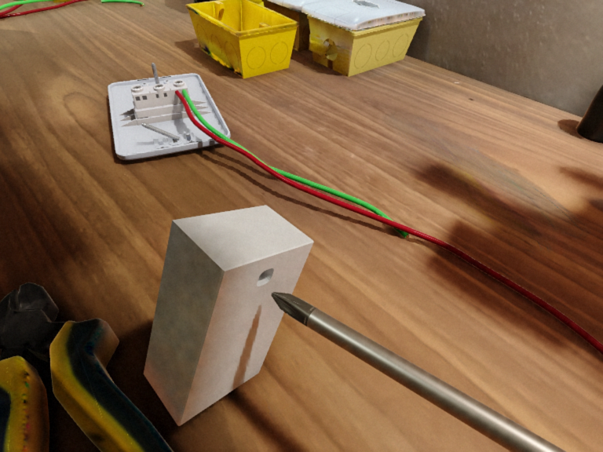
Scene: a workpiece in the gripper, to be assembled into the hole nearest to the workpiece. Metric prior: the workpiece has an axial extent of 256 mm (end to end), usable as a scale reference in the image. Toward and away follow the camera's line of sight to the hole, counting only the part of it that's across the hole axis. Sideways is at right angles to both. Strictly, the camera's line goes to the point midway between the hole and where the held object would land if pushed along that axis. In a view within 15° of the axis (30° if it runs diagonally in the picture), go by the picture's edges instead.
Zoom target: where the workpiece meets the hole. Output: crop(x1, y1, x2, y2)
crop(250, 240, 380, 370)
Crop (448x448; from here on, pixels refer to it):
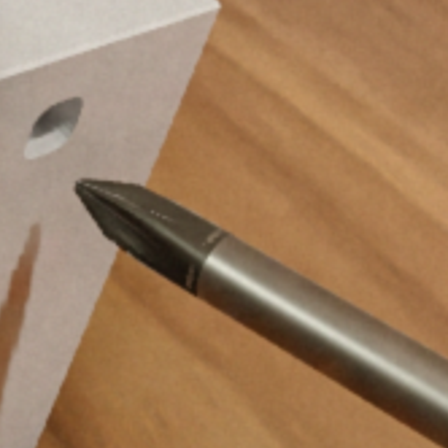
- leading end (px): (77, 184)
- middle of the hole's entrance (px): (54, 127)
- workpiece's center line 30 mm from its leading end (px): (375, 362)
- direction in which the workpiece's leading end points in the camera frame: [-0.81, -0.37, 0.46]
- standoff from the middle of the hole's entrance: 3 mm
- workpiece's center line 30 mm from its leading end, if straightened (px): (336, 425)
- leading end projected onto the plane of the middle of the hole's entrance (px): (54, 163)
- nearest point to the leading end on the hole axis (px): (77, 149)
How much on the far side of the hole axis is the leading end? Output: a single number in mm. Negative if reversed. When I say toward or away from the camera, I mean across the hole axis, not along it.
5
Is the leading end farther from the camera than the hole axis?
yes
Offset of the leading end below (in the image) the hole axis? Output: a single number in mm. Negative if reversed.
2
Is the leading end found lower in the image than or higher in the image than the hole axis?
lower
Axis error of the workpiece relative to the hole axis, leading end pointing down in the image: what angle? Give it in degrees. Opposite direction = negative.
11
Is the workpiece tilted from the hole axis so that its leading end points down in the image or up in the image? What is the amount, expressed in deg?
down, 11°
